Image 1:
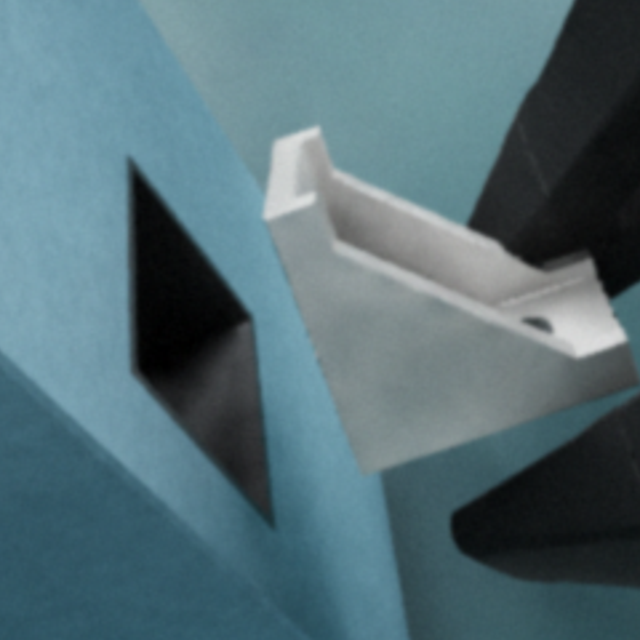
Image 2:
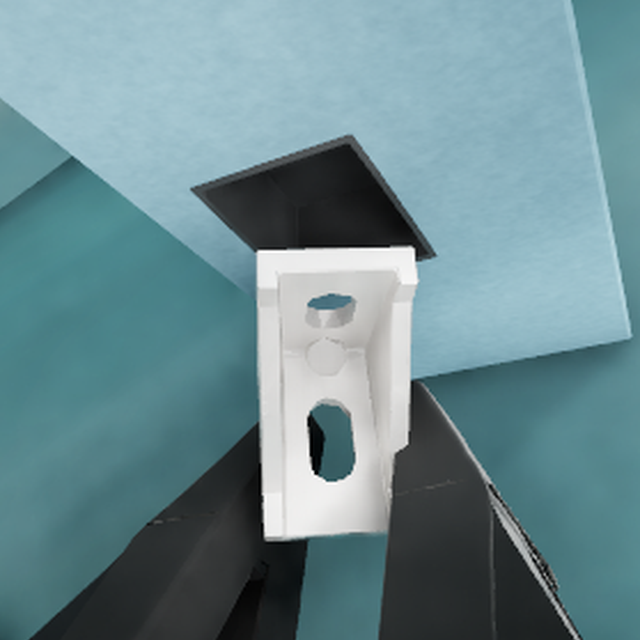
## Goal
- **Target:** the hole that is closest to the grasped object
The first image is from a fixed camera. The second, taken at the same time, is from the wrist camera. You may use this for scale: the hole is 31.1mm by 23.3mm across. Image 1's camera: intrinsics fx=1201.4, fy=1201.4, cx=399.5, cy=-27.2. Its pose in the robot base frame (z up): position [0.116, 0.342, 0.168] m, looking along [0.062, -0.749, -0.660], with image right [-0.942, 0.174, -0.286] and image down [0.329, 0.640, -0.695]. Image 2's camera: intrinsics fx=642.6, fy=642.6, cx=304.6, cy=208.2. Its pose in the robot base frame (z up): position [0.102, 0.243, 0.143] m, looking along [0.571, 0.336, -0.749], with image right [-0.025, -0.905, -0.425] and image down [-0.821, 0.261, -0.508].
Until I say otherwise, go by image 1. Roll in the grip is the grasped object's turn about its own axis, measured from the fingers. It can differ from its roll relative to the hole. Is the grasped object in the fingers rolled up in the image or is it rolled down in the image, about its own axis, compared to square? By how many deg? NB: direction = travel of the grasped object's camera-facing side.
Up, 29°
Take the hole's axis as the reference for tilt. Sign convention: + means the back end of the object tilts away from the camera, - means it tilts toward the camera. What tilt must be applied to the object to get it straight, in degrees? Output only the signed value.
-2
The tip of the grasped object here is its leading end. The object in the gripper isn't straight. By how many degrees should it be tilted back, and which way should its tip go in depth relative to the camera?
2°, tip away from the camera
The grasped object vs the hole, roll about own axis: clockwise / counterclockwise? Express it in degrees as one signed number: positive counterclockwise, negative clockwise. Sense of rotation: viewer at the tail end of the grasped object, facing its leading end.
-28
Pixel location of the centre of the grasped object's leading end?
x=315, y=299
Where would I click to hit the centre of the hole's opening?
x=202, y=342
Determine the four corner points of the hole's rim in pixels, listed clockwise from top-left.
x=133, y=162, x=250, y=318, x=270, y=516, x=137, y=376
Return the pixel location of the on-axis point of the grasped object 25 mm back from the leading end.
x=556, y=221
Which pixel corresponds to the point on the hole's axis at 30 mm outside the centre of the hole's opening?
x=489, y=247
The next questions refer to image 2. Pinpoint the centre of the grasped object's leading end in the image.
x=327, y=298
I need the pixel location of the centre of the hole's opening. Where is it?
x=321, y=226
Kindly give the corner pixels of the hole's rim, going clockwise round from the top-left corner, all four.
x=196, y=193, x=353, y=140, x=429, y=254, x=299, y=287
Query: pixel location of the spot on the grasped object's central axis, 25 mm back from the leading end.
x=343, y=497
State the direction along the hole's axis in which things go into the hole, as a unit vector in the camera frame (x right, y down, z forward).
[-0.02, -0.82, 0.57]
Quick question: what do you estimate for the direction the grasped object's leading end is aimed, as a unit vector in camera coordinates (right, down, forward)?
[-0.05, -0.84, 0.55]
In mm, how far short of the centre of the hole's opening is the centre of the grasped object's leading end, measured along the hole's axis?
12.1 mm
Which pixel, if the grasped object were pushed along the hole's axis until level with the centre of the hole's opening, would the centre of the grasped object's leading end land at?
x=323, y=224
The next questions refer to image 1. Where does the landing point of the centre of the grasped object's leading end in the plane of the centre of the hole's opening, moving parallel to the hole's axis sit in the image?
x=201, y=337
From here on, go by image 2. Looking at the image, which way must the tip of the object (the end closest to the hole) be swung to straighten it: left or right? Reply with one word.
right
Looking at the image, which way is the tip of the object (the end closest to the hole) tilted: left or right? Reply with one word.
left
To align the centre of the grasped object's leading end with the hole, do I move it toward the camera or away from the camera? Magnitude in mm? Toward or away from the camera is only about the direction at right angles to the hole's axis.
Away, 0.5 mm
